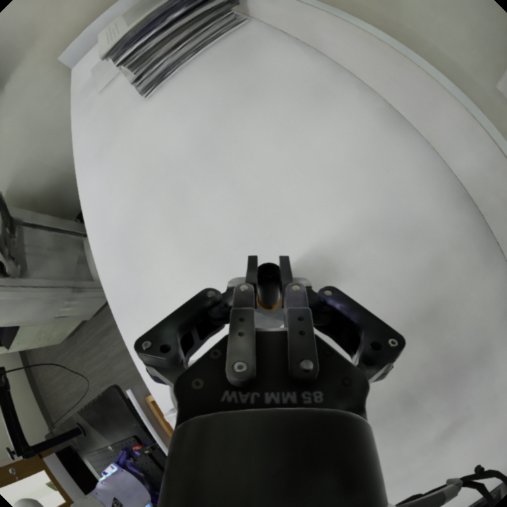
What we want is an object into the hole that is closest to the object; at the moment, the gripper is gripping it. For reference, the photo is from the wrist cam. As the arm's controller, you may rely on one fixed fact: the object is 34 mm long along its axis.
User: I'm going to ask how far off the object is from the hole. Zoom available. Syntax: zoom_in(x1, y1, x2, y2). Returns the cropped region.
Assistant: zoom_in(210, 250, 310, 350)
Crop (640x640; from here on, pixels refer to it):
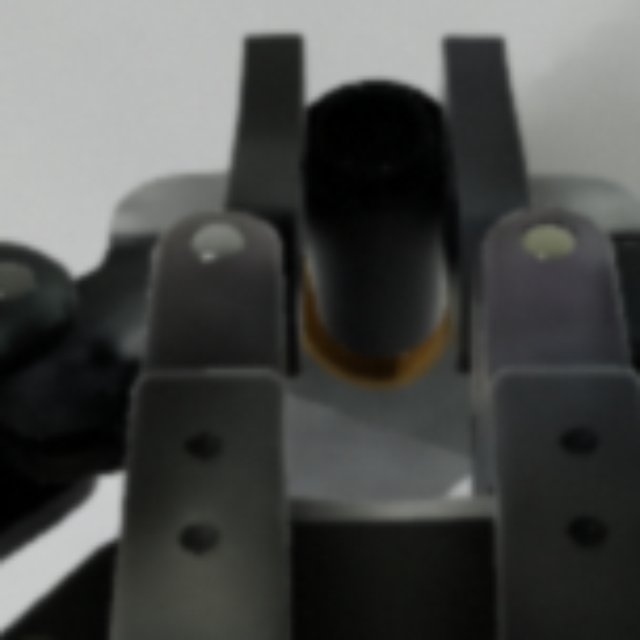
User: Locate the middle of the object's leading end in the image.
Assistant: (381, 305)
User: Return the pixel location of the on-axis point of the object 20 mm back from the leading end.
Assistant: (377, 206)
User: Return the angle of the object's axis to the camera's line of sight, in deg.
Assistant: 36
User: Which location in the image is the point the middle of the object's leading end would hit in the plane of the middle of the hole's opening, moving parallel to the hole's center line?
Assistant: (342, 351)
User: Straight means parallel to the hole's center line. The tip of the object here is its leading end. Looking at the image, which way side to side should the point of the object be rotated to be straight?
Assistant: Left
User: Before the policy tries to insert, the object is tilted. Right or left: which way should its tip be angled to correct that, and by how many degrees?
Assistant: Left, 19 degrees
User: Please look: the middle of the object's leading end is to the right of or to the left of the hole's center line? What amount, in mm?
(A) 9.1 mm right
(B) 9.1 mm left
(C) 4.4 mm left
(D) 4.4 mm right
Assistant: C
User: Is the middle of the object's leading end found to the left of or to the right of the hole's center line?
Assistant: Left
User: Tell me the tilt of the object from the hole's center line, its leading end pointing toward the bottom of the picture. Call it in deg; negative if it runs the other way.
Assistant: 13
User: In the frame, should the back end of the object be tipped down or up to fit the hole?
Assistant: down
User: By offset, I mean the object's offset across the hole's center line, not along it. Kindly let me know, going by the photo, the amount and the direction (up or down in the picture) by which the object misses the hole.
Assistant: Down, 7.4 mm
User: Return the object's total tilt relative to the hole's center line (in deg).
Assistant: 23
